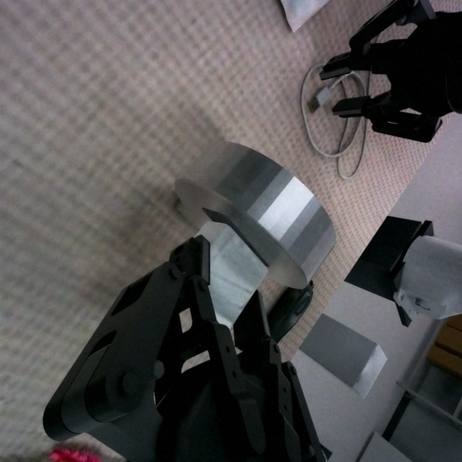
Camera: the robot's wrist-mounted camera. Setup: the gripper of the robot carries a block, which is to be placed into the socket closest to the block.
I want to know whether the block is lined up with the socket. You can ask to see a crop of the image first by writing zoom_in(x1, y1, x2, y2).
zoom_in(130, 160, 290, 320)
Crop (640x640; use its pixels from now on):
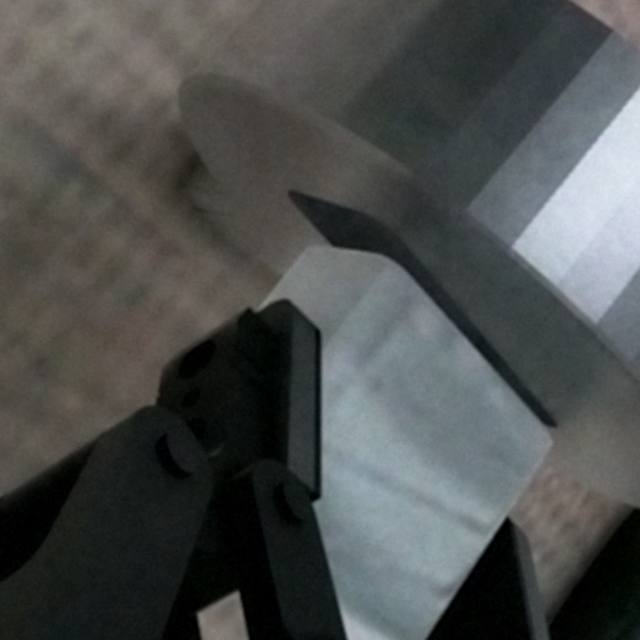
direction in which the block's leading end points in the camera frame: [0.57, -0.76, 0.32]
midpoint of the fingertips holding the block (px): (367, 462)
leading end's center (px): (435, 343)

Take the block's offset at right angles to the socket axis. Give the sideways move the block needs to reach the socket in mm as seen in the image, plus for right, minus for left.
-4.8 mm

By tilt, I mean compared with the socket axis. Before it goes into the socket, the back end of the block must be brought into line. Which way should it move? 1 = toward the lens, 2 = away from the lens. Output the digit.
2

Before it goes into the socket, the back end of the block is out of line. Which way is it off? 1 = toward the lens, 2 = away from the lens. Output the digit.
1
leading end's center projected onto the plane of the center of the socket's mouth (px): (443, 332)

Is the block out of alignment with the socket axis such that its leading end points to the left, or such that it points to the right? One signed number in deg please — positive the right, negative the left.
-2.8

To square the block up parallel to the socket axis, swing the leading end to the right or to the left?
right
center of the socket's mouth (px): (424, 312)
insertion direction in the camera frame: [0.62, -0.75, 0.23]

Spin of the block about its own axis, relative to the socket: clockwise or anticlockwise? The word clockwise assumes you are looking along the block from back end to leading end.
anticlockwise
